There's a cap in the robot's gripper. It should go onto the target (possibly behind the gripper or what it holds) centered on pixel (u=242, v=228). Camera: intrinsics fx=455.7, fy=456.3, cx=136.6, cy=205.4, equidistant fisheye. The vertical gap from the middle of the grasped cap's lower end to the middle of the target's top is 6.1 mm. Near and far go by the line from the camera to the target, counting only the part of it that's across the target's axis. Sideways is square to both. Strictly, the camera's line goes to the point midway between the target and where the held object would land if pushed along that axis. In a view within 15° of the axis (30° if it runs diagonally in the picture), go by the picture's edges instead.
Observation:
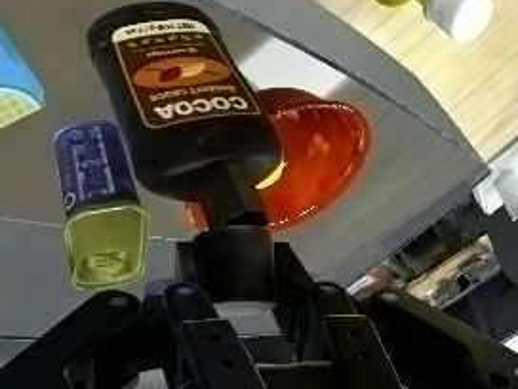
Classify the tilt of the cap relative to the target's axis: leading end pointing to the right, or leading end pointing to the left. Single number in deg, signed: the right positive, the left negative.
18

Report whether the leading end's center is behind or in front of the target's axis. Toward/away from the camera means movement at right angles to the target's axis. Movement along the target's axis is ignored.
In front

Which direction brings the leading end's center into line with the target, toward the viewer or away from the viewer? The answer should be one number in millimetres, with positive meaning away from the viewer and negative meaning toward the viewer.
6

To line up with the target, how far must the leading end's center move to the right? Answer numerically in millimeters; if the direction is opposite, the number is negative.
5

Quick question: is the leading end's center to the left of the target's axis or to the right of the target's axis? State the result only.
Left

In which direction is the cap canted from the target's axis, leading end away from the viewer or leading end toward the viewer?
Toward
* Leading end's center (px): (232, 239)
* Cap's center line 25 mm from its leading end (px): (235, 305)
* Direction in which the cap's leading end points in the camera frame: [0.03, -0.91, 0.41]
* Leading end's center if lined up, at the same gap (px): (247, 241)
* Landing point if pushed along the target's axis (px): (227, 226)
